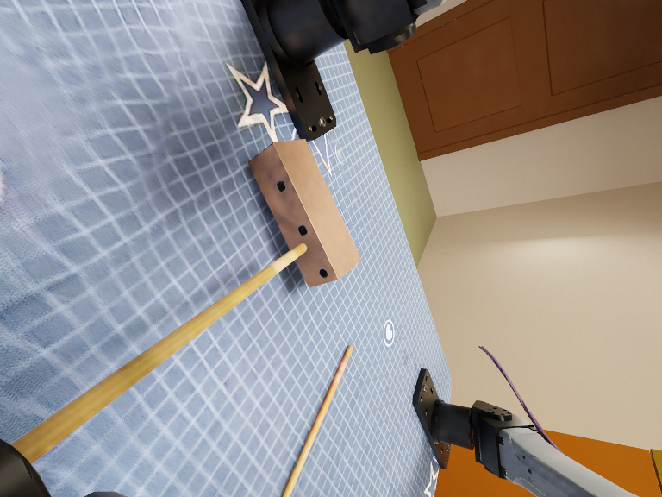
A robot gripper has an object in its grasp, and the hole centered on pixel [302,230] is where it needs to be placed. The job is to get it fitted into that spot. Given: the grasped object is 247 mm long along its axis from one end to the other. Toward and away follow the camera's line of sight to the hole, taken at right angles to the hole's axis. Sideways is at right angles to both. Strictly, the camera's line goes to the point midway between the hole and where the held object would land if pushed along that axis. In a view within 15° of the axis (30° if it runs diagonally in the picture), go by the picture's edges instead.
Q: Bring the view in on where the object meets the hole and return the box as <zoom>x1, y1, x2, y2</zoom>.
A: <zoom>260, 200, 370, 310</zoom>
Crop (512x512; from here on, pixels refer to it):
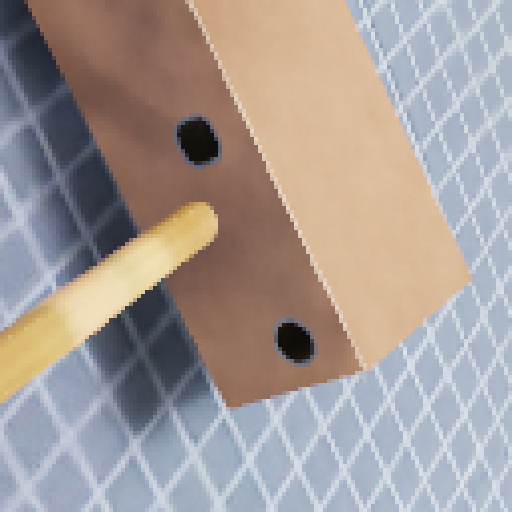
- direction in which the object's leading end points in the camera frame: [0.27, -0.26, 0.93]
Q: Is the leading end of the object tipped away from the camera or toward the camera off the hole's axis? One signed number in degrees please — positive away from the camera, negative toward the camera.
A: 16
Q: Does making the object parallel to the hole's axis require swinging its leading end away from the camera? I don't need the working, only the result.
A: no
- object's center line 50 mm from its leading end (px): (63, 319)
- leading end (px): (201, 219)
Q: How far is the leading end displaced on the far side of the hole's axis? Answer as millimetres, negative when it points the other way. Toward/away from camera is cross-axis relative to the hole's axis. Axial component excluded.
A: -10.7
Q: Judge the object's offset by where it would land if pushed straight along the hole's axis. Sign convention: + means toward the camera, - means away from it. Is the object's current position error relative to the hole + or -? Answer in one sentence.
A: The error is +.
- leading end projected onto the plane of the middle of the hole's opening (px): (271, 178)
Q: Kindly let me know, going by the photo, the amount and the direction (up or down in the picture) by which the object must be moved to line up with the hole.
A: Up, 11.8 mm
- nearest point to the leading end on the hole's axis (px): (124, 178)
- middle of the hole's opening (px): (198, 141)
